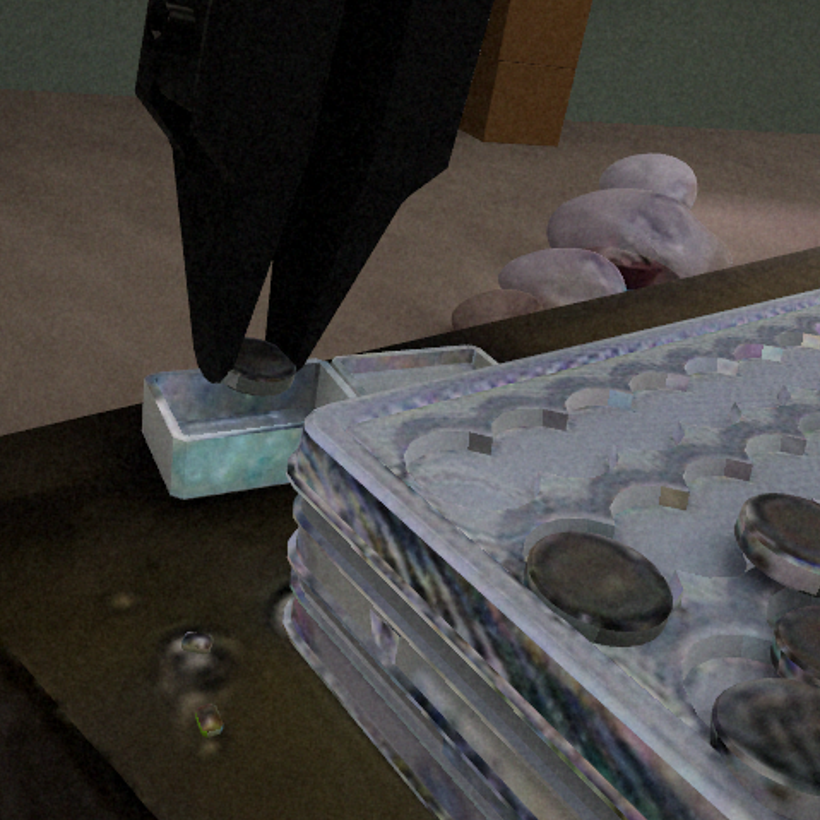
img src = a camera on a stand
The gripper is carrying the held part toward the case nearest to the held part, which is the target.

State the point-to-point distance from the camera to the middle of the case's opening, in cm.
11.9 cm
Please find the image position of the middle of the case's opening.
(258, 395)
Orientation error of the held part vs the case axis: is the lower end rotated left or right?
Left
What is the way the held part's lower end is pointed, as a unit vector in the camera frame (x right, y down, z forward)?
[-0.30, 0.86, 0.42]
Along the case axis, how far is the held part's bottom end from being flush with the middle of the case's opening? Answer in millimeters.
1.9 mm
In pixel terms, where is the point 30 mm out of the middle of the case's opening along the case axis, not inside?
(281, 181)
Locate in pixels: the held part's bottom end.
(250, 376)
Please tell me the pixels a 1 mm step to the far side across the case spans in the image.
3.6
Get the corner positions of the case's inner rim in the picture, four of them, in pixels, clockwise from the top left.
(153, 377), (319, 362), (364, 414), (183, 436)
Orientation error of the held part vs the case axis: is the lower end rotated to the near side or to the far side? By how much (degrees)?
Far side, 1.8 deg
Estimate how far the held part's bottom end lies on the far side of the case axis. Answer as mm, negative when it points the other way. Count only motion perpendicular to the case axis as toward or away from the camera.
1.8
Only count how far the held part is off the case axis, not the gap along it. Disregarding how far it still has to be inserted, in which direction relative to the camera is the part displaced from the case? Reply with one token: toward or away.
away
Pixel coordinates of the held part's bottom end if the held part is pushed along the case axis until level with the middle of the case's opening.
(249, 388)
